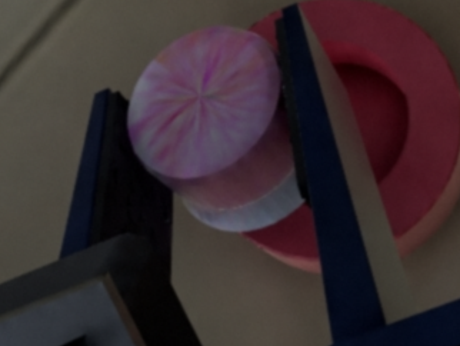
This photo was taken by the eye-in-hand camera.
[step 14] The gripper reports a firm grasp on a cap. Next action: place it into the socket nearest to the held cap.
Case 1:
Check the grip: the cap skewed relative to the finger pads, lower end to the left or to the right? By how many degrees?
0 deg

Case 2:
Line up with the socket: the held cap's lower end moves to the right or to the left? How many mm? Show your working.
Lower end at (250, 147), socket at (322, 120)
Gap along the axis ≈ 17.5 mm
Pushed straight in, it lands at (271, 168)
Its miss has a component of 51.9 px to the left
Scale that way ≈ 4.04 px/mm
Offset = 51.9 / 4.04 = 12.8 mm
=> 12.8 mm right

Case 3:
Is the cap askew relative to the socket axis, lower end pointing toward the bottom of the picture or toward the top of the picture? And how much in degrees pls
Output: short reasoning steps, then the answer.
Lower end at (250, 147)
20 mm back along its center line: (211, 107)
If it were straight, that would be at (220, 119)
The difference has a component of 13.4 px toward the top of the picture
At about 4.61 px/mm, that's 13.4 / 4.61 = 2.9 mm
Its top leans asin(2.9 / 20) = 8° that way, so its lower end points toward the bottom of the picture
=> 8 deg down

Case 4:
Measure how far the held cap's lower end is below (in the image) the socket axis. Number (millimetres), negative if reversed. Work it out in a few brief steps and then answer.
Lower end at (250, 147), socket at (322, 120)
Gap along the axis ≈ 17.5 mm
Pushed straight in, it lands at (271, 168)
Its miss has a component of 42.9 px toward the bottom of the picture
Scale that way ≈ 4.01 px/mm
Offset = 42.9 / 4.01 = 10.7 mm
=> 10.7
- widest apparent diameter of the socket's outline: 173 px
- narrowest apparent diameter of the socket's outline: 161 px
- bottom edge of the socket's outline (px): (325, 206)
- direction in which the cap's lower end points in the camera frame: [0.41, 0.53, 0.75]
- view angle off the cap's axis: 35 deg
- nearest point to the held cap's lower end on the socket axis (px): (304, 96)
